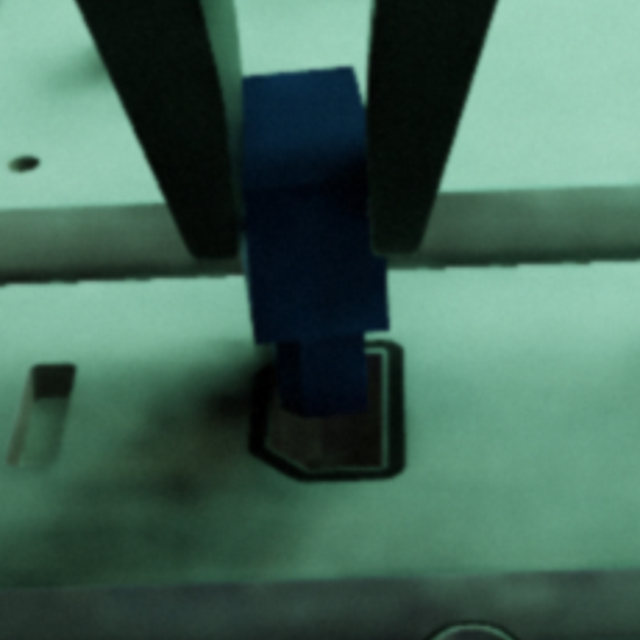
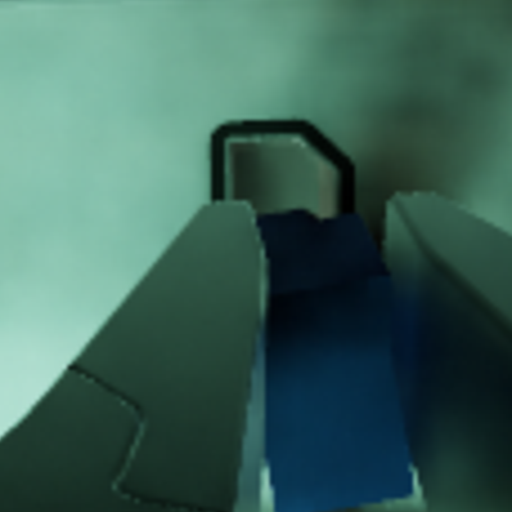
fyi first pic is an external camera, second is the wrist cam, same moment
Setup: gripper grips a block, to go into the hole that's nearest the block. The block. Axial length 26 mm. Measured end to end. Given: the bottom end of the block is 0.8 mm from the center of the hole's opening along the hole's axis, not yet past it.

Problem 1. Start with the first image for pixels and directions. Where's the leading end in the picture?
[315, 365]
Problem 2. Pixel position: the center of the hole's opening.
[327, 408]
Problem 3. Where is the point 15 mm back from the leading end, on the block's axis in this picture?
[307, 231]
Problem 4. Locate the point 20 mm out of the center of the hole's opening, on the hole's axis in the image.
[315, 221]
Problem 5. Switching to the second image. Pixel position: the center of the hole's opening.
[283, 229]
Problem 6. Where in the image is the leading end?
[296, 287]
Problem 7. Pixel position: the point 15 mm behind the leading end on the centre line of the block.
[315, 348]
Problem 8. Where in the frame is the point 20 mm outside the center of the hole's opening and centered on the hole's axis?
[309, 311]
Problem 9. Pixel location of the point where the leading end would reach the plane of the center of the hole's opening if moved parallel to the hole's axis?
[295, 284]
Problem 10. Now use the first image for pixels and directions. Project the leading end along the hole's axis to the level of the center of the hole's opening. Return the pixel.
[316, 372]
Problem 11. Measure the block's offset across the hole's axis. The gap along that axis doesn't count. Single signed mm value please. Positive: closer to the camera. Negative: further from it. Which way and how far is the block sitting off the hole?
-6
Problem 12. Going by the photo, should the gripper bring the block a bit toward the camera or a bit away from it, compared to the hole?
A bit toward the camera, 6 mm.
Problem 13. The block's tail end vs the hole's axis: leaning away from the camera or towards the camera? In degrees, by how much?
1.6 deg towards
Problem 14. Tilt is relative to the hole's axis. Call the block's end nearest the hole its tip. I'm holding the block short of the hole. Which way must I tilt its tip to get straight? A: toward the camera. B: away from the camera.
A
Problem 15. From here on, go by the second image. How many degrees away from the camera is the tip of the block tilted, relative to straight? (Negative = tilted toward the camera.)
1.6°
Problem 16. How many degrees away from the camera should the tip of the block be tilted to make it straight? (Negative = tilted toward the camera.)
-1.6°
